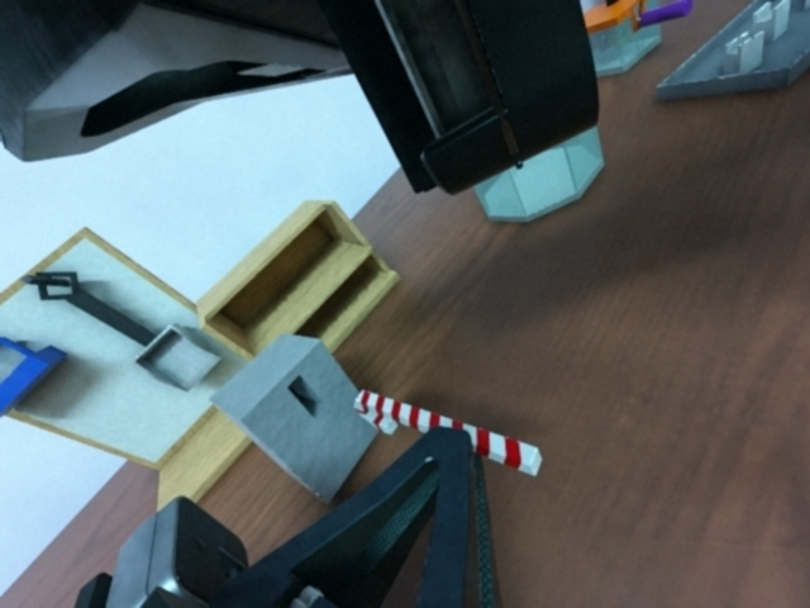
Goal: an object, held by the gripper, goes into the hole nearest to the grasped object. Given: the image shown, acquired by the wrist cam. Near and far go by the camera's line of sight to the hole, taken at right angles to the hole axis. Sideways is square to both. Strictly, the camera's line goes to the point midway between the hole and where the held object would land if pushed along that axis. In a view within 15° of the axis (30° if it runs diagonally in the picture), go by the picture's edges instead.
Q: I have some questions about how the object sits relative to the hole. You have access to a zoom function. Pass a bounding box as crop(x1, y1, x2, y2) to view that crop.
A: crop(220, 250, 550, 580)
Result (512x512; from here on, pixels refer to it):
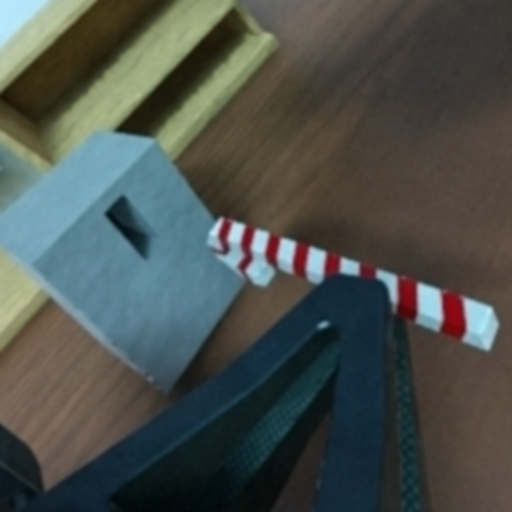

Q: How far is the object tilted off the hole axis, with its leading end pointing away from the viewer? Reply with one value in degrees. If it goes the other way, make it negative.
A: 1

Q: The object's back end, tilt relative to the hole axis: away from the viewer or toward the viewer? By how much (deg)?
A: toward, 1°

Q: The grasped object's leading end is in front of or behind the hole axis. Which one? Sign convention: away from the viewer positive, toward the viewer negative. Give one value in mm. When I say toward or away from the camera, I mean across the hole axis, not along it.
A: 12.1

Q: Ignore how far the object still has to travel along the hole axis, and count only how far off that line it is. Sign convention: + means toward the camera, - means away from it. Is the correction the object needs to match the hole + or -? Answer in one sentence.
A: The correction is +.

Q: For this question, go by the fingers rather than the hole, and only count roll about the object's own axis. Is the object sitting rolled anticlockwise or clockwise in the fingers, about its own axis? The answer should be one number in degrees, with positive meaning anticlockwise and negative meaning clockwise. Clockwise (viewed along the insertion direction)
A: 1
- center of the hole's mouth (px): (134,228)
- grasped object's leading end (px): (218,242)
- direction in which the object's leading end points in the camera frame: [-0.71, -0.02, 0.70]
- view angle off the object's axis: 41°
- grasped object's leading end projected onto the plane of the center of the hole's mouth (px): (165,223)
